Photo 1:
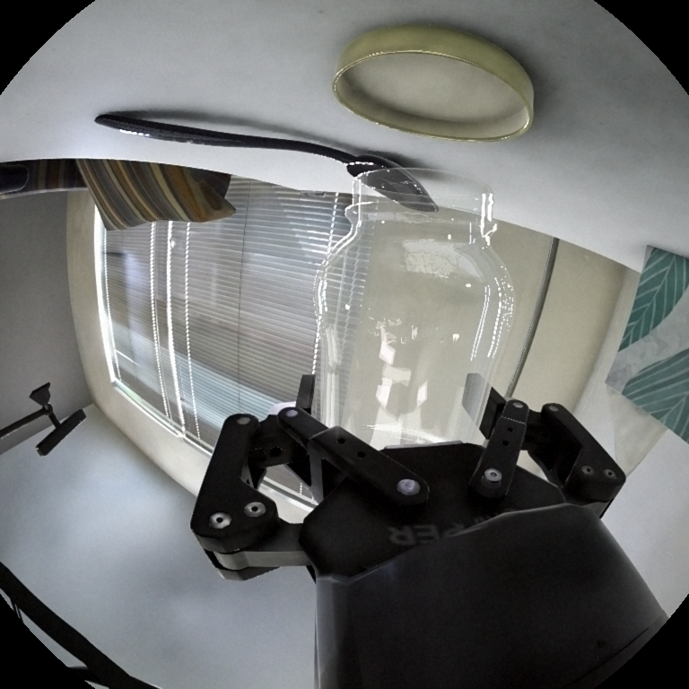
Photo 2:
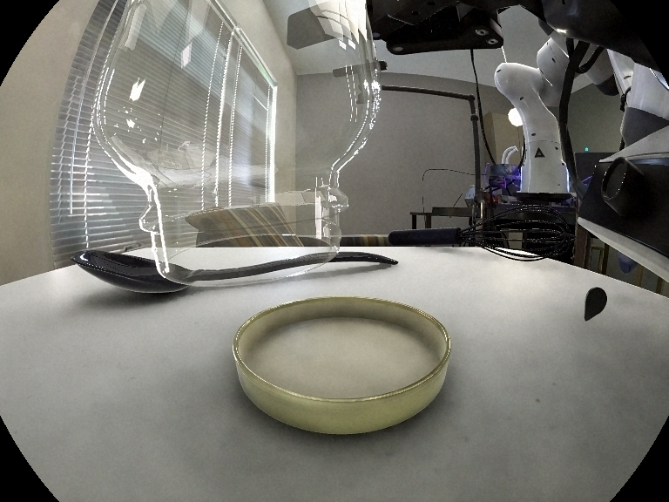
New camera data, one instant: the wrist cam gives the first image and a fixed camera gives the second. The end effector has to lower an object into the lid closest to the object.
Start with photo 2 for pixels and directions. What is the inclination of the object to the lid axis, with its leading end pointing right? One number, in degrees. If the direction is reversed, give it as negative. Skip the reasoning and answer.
+2
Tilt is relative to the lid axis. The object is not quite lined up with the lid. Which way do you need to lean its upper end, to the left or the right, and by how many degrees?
To the right, 2°
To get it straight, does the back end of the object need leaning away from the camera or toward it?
Away from the camera
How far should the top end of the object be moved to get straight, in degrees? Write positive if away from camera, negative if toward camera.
+6°
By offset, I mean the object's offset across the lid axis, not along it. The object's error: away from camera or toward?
Away from the camera.
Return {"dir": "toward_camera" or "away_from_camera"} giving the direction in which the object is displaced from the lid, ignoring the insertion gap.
{"dir": "away_from_camera"}
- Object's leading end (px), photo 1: (423, 184)
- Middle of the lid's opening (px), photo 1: (432, 106)
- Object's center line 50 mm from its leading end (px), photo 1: (415, 299)
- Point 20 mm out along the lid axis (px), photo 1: (425, 158)
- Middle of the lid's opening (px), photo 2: (342, 330)
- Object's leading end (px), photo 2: (247, 252)
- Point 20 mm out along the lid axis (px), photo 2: (341, 266)
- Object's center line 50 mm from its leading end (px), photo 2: (241, 96)
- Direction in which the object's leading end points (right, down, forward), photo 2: [0.02, 0.96, 0.26]
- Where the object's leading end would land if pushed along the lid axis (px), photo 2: (253, 320)
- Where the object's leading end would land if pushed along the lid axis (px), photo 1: (430, 135)
